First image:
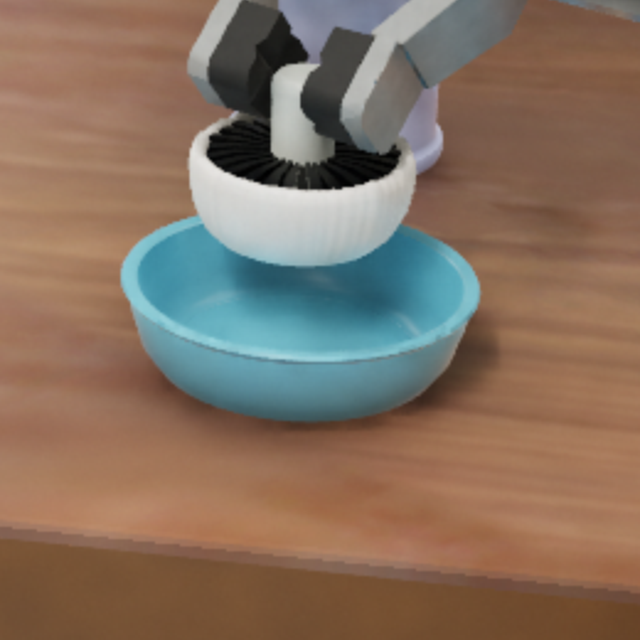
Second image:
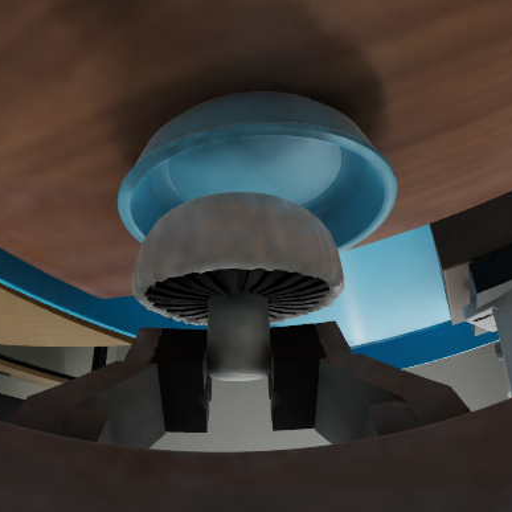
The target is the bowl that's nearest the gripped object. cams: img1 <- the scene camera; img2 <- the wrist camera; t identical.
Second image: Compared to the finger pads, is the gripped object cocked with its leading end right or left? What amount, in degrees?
0°

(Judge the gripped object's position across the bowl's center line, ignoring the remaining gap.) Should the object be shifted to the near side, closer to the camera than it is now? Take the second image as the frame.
No

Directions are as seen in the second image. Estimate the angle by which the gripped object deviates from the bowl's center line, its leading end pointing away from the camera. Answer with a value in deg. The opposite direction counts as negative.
0

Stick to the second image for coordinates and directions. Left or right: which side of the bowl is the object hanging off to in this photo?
left

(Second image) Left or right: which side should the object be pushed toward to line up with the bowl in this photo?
right
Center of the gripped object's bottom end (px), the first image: [297, 234]
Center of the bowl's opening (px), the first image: [300, 277]
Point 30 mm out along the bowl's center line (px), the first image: [308, 140]
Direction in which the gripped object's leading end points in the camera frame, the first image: [-0.02, 0.90, 0.44]
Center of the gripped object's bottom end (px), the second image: [237, 227]
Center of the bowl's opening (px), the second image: [258, 221]
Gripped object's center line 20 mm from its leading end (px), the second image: [238, 308]
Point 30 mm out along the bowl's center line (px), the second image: [264, 333]
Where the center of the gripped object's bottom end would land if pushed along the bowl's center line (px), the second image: [236, 208]
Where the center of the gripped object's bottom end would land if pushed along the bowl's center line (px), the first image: [296, 258]
